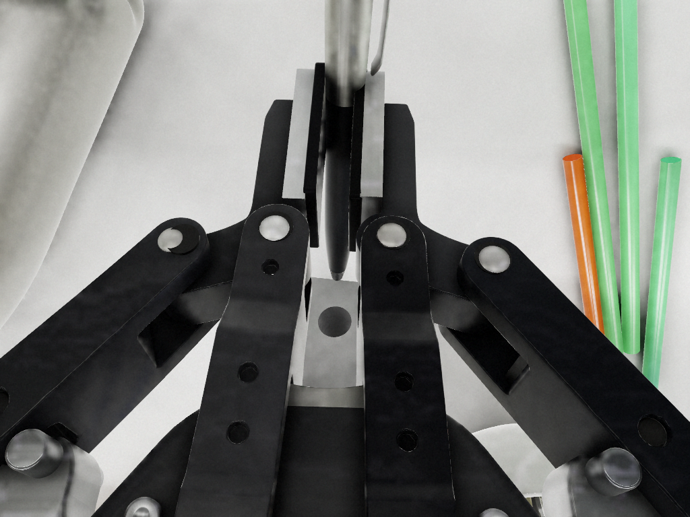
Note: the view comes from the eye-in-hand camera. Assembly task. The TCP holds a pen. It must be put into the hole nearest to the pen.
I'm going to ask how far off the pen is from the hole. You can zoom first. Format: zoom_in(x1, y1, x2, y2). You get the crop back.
zoom_in(240, 200, 420, 380)
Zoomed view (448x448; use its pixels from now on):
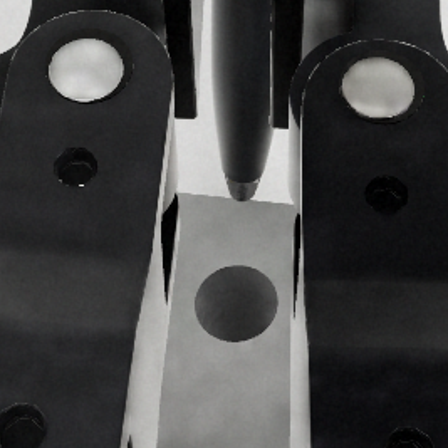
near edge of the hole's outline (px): [243, 341]
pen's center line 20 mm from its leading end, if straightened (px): [228, 115]
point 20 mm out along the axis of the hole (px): [223, 241]
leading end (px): [242, 193]
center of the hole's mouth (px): [236, 303]

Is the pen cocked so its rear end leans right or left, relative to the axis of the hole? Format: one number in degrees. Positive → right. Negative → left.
7

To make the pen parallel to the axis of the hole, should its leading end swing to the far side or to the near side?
far side

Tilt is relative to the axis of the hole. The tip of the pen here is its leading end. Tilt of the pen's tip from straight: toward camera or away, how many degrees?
Toward, 3°
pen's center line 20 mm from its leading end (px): [245, 105]
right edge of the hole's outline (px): [277, 295]
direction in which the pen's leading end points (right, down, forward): [-0.03, 0.57, 0.82]

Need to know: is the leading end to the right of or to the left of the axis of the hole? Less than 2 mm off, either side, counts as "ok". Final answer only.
right

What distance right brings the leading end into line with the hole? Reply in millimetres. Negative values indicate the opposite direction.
-4

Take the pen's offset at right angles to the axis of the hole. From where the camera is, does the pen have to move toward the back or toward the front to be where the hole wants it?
front
